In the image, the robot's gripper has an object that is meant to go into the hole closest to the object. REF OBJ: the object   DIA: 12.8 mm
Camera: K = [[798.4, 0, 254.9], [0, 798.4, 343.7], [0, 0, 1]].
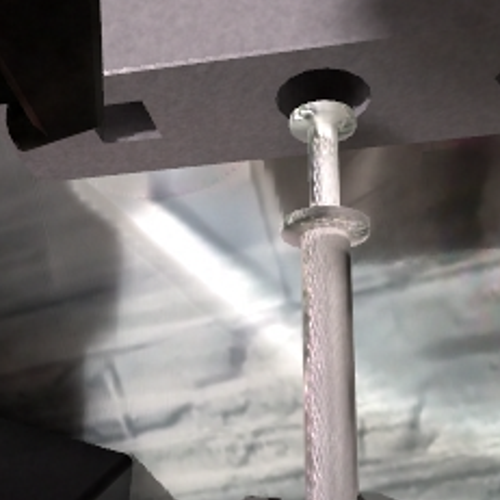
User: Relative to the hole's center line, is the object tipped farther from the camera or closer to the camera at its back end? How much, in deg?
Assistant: 4° farther
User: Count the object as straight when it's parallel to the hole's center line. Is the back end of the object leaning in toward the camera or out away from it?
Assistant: away
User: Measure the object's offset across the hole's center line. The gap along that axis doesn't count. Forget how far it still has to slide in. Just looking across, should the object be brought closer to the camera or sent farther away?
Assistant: closer
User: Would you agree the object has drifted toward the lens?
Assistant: No
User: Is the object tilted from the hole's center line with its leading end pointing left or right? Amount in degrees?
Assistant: 0°
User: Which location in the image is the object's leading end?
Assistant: [322, 118]
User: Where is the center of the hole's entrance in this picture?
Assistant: [323, 99]
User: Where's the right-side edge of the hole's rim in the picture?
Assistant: [371, 96]
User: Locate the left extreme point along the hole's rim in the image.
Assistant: [275, 101]
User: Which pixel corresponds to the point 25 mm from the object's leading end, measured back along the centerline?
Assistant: [326, 275]
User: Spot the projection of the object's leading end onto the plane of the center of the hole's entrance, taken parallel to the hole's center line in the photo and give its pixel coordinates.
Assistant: [322, 112]
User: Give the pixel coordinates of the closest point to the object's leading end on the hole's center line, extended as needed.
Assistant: [323, 105]
